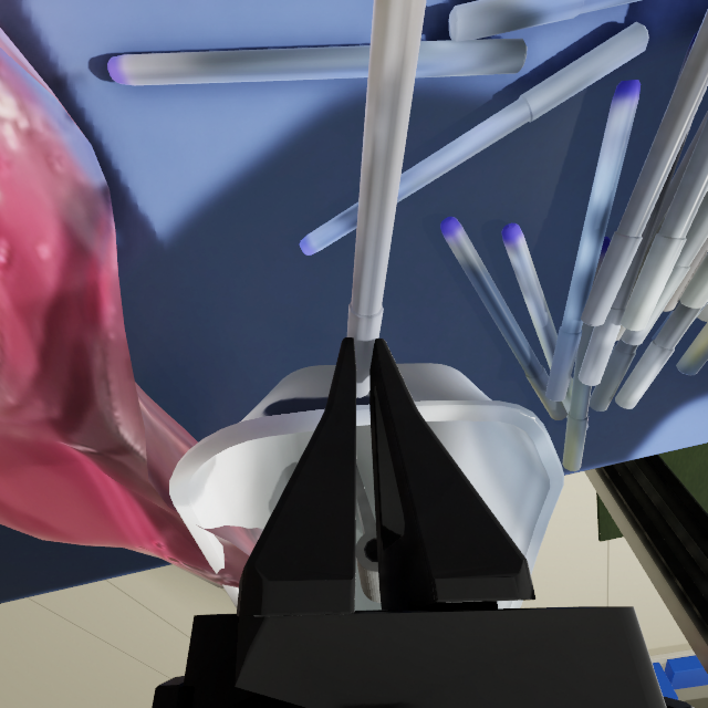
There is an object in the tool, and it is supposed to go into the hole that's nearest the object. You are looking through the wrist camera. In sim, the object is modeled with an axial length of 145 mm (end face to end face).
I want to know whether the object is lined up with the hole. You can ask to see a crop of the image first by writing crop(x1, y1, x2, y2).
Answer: crop(130, 250, 530, 650)
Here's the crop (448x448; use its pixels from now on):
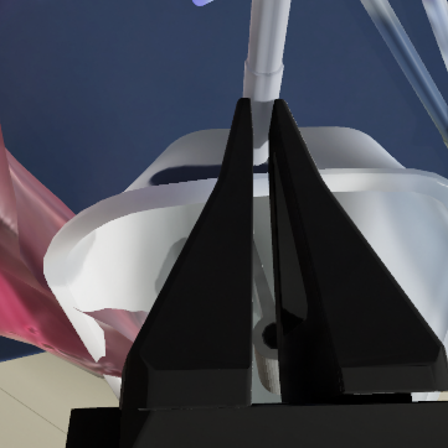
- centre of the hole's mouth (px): (276,335)
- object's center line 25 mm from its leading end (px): (259,105)

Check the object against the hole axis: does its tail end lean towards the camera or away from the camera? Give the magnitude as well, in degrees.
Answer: 14° towards

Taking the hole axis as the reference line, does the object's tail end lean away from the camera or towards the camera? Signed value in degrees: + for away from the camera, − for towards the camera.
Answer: -14

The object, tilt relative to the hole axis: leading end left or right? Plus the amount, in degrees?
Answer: 8° left

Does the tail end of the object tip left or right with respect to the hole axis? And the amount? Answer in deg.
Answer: 8° right
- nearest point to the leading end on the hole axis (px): (253,160)
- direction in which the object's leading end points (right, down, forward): [-0.06, 0.66, 0.75]

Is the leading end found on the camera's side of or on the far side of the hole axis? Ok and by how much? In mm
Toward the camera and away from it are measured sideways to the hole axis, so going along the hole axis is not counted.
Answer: 2.4 mm to the far side

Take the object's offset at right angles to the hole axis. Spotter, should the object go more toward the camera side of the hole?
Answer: Yes

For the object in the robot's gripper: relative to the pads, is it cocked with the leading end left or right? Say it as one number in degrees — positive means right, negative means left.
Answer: 1
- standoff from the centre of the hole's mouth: 109.2 mm
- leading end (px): (254,155)
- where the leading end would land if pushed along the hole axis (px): (276,330)
